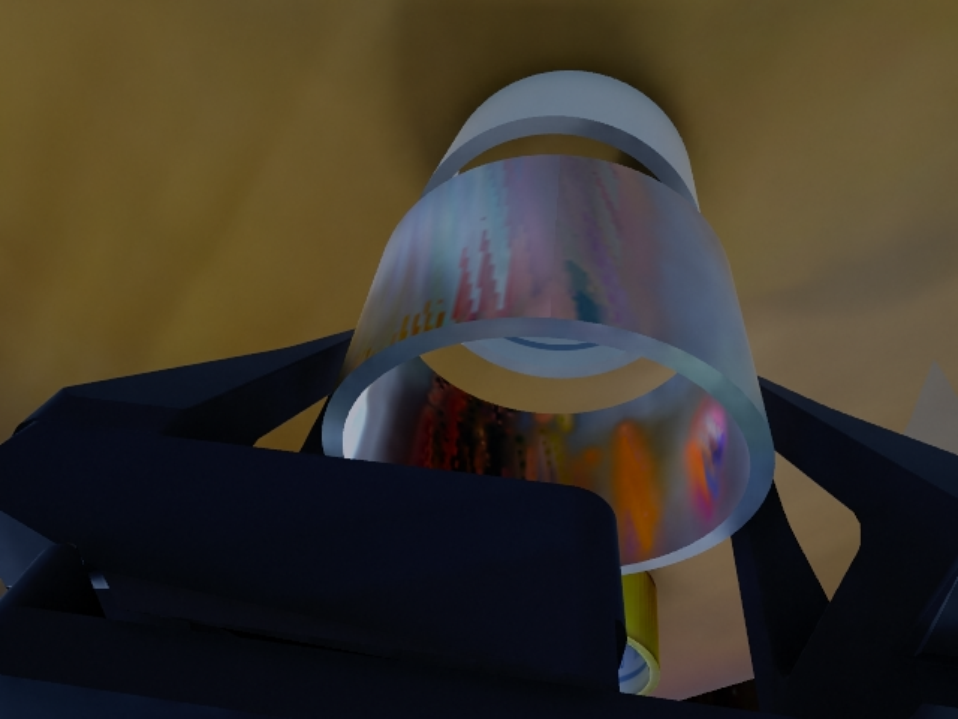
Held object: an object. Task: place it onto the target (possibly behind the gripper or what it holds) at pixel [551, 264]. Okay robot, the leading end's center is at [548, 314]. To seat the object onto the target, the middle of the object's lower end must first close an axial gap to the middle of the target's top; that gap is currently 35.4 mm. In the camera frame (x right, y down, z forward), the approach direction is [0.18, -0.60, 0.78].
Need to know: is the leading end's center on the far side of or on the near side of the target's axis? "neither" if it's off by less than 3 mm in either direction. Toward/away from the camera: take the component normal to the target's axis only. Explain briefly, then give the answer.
Leading end at [548, 314], target at [551, 264]
Gap along the axis ≈ 35.4 mm
Pushed straight on, it lands at [560, 246]
Its miss has a component of 19.7 px to the near side
Scale that way ≈ 3.09 px/mm
Offset = 19.7 / 3.09 = 6.4 mm
Answer: Near side
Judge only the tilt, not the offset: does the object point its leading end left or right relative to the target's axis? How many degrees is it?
Left, 4°
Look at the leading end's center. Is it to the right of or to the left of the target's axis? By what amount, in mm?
Right, 1.5 mm
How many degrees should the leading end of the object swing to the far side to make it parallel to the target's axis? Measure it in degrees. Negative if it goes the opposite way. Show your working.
Leading end at [548, 314]
30 mm back along its center line: [542, 410]
If it were straight, that would be at [534, 394]
The difference has a component of 15.4 px to the far side
At about 3.59 px/mm, that's 15.4 / 3.59 = 4.3 mm
Its tail end leans asin(4.3 / 30) = 8° that way, so its leading end points to the near side
Answer: 8
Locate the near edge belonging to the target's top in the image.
[578, 115]
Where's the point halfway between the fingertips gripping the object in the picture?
[543, 372]
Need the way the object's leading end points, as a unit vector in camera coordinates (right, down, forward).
[0.12, -0.72, 0.68]
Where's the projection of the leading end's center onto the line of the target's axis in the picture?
[538, 334]
